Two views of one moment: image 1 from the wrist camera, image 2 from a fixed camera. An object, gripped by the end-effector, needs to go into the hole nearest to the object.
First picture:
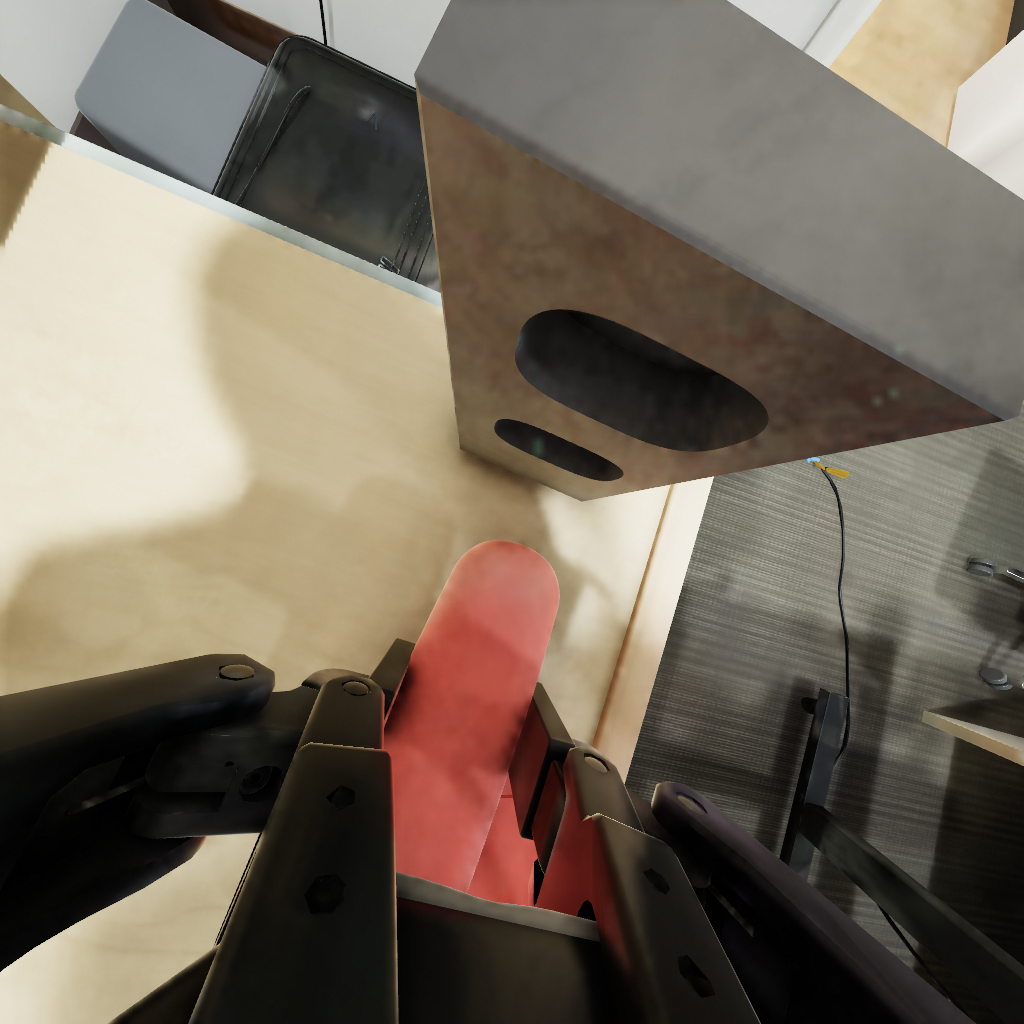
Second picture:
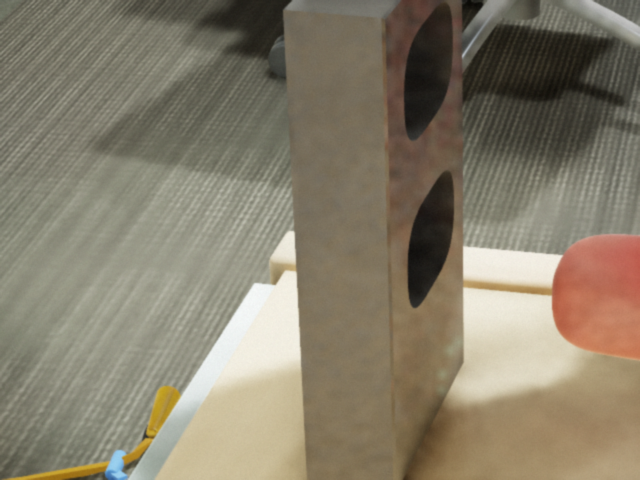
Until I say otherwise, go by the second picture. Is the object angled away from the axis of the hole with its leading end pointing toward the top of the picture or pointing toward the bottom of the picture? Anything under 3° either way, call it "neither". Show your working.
Leading end at x=554, y=286
10 mm back along its center line: x=597, y=291
If it were straight, that would be at x=597, y=291
The difference has a component of 0.2 px toward the top of the picture
At about 4.38 px/mm, that's 0.2 / 4.38 = 0.0 mm
Its tail end leans asin(0.0 / 10) = 0° that way
=> neither

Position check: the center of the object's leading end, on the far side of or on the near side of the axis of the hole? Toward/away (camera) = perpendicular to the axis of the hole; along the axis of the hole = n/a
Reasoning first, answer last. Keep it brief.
The second picture: leading end at x=554, y=286, hole at x=431, y=238
The first picture: leading end at x=522, y=544, hole at x=556, y=453
Let g be the gap along the axis, d the offset away from the second picture's camera, and s the offset downward in the second picture
s ≈ 7.7 mm
In the second picture it looks 29.2 mm out along the axis: 0.97 g + 0.25 d = 29.2
In the first picture it looks 0.6 mm across the axis (right is positive): 0.78 d - 0.63 s = 0.6
Solving: g = 28.3 mm, d = 7.0 mm
=> far side

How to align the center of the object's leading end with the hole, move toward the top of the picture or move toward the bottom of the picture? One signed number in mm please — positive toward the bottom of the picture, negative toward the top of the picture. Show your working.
Leading end at x=554, y=286, hole at x=431, y=238
Gap along the axis ≈ 28.4 mm
Pushed straight in, it lands at x=434, y=271
Its miss has a component of 33.0 px toward the bottom of the picture
Scale that way ≈ 4.29 px/mm
Offset = 33.0 / 4.29 = 7.7 mm
=> -7.7
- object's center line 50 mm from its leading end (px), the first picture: x=462, y=699
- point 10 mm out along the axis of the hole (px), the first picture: x=544, y=484
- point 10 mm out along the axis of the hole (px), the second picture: x=473, y=243
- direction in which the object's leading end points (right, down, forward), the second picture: [-0.95, -0.11, 0.30]
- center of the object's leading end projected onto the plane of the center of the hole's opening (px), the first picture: x=554, y=462

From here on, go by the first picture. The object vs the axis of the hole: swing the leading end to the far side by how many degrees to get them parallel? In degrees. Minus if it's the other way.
0
